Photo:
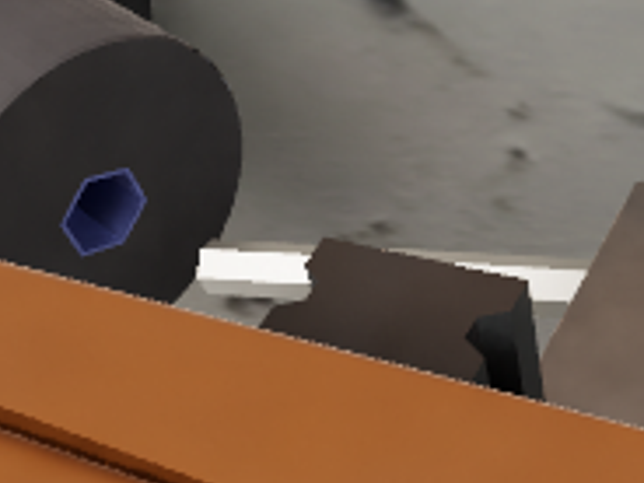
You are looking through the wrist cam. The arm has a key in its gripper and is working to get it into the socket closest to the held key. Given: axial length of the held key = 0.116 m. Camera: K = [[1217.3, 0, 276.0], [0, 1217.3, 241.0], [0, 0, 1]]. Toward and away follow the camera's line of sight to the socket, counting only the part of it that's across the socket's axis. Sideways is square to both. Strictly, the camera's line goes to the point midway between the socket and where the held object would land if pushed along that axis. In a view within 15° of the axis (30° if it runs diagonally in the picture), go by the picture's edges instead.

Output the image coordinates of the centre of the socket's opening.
(104, 212)

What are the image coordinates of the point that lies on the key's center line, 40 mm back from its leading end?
(510, 281)

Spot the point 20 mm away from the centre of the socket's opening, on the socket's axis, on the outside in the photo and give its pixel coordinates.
(200, 283)

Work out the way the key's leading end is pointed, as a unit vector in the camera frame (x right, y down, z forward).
[-0.92, -0.04, 0.39]

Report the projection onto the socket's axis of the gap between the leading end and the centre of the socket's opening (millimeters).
13.2 mm

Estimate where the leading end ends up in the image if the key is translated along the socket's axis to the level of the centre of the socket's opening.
(148, 222)

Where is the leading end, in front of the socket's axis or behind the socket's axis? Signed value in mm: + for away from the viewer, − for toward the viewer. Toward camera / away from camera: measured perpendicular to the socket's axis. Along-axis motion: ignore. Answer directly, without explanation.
8.2

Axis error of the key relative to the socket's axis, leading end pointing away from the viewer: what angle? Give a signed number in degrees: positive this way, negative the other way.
-7

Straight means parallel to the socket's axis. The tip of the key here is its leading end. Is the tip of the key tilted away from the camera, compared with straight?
No
